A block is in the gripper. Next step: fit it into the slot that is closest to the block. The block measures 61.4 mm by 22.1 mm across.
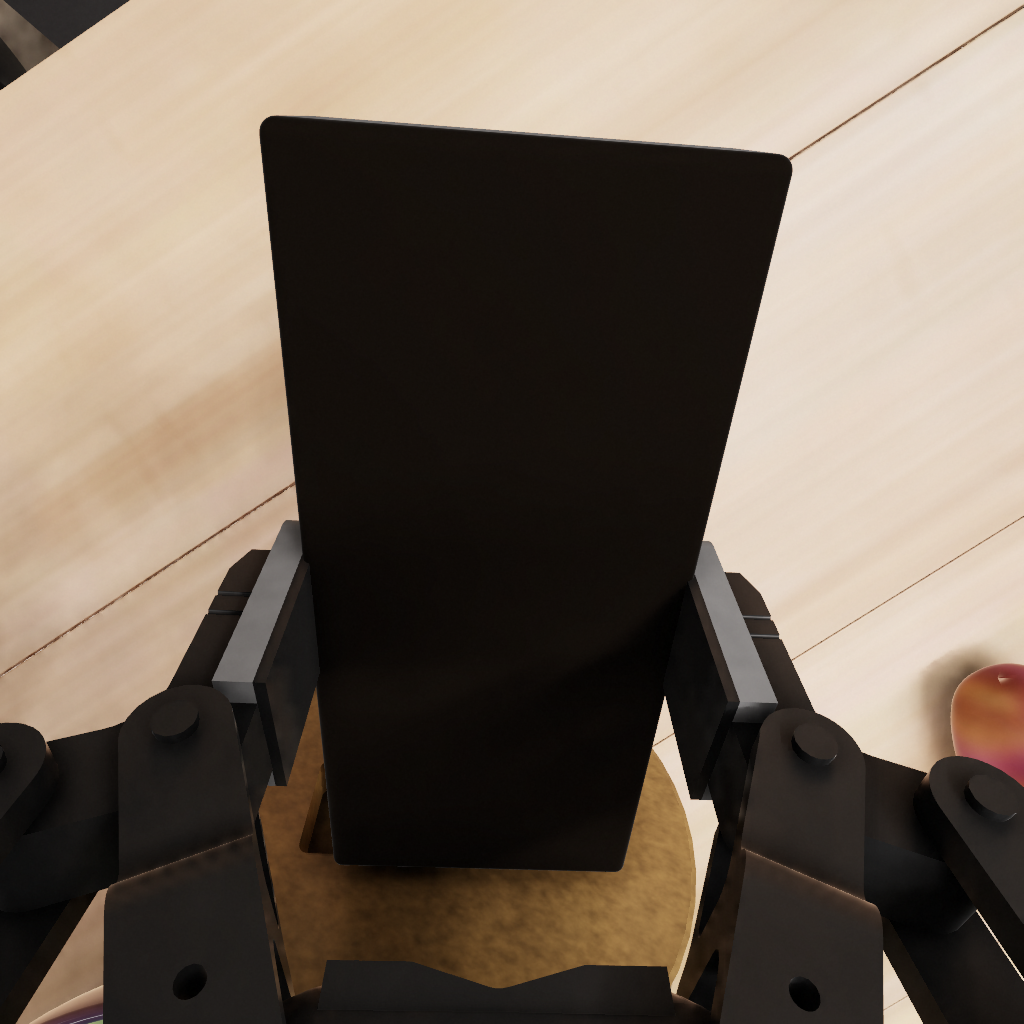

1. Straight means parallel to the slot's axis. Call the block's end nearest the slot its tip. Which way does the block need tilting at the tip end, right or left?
Left

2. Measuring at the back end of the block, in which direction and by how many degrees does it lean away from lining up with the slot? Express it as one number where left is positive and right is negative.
+2°

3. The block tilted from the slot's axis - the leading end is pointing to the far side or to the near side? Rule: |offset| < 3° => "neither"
neither

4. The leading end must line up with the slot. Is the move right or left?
left

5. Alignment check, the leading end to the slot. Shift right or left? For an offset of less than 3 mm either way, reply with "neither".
left

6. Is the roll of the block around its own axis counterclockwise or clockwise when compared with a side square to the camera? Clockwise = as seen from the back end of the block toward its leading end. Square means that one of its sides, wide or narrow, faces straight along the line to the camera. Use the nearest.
counterclockwise

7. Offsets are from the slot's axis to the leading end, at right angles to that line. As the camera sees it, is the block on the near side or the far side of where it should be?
the near side

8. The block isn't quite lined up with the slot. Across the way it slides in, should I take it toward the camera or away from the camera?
away
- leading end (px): (480, 825)
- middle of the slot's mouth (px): (446, 810)
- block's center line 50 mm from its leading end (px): (492, 656)
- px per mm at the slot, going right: 4.2
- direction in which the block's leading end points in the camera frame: [-0.07, 0.86, 0.50]
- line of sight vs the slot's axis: 35°
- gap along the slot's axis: 4.8 mm
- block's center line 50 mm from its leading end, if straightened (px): (501, 659)
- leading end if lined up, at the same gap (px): (447, 797)
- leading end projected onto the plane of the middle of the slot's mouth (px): (479, 838)
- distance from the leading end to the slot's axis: 10.3 mm
